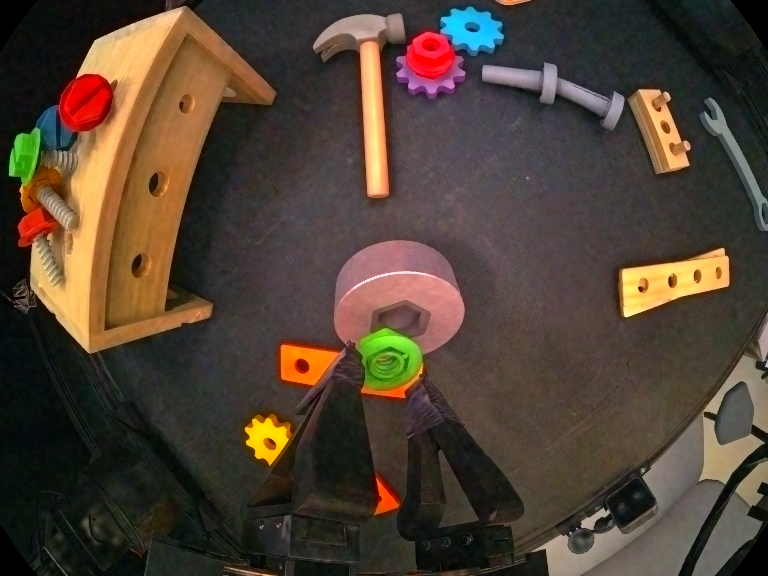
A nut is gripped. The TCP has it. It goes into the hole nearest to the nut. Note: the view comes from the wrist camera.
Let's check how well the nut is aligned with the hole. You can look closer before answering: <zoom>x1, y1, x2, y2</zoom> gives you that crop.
<zoom>300, 250, 460, 410</zoom>
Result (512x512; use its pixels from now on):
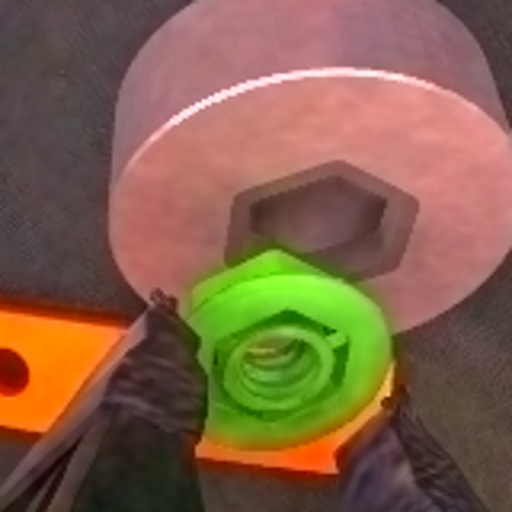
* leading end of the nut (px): (265, 320)
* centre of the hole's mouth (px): (320, 234)
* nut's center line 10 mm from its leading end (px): (276, 361)
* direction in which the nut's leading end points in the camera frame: [-0.17, -0.44, 0.88]
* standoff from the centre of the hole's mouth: 17 mm
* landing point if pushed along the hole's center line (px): (259, 239)
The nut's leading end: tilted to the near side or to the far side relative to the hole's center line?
far side
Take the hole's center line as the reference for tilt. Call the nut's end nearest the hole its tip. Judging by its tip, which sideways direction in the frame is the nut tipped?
Left
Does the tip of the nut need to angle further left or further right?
Further right
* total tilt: 17.2°
